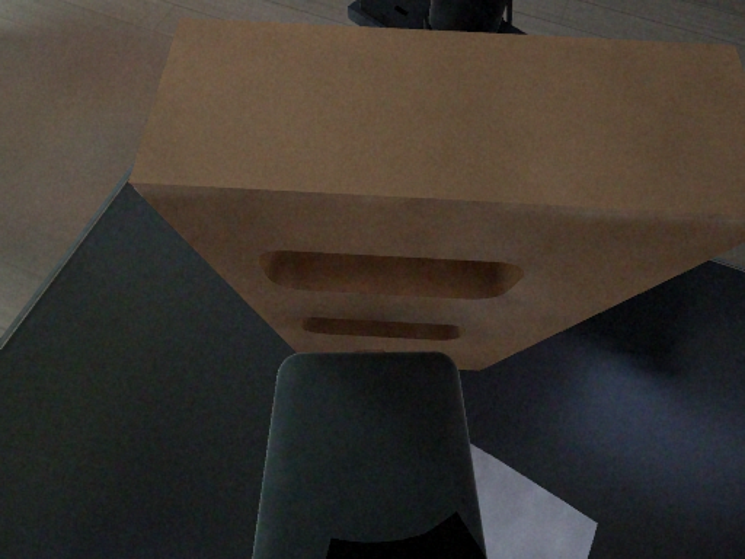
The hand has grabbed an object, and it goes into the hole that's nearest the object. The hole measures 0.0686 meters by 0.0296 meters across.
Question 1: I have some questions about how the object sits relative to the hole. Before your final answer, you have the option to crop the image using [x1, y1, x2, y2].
[160, 179, 540, 559]
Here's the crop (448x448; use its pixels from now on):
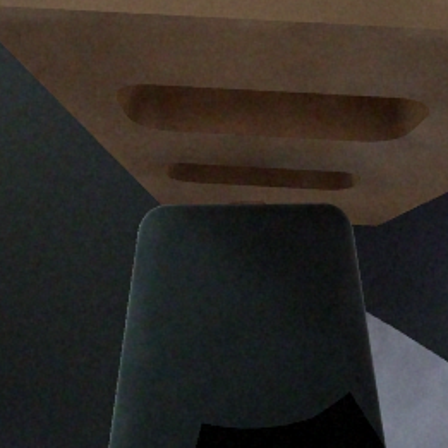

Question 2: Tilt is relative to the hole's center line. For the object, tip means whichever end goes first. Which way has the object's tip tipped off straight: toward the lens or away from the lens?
Away from the lens, by 16.3°.

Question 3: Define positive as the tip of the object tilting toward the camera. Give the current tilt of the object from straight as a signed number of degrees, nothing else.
-16.3

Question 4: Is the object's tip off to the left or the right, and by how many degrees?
The left, 3.6°

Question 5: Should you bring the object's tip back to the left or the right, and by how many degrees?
The right, 3.6°

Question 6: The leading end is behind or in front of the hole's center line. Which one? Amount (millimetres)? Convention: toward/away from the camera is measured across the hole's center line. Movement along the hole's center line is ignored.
Unclear from this view: probably between 13.0 mm in front and 1.0 mm in front. A closer look or another angle would help.

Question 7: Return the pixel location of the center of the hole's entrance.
[261, 177]

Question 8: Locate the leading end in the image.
[245, 212]

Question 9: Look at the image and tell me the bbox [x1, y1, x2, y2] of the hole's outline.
[158, 161, 367, 191]

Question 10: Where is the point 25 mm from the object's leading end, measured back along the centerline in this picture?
[246, 289]

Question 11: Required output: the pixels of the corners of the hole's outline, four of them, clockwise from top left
[158, 161], [367, 173], [348, 191], [171, 181]

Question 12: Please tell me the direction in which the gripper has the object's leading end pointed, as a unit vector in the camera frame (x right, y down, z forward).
[-0.01, -0.80, 0.59]

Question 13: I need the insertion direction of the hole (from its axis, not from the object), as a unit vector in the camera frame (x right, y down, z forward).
[0.05, -0.94, 0.35]

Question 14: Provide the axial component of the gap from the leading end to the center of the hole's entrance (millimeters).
13.8

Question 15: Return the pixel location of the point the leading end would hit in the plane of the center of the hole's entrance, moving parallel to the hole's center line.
[248, 172]
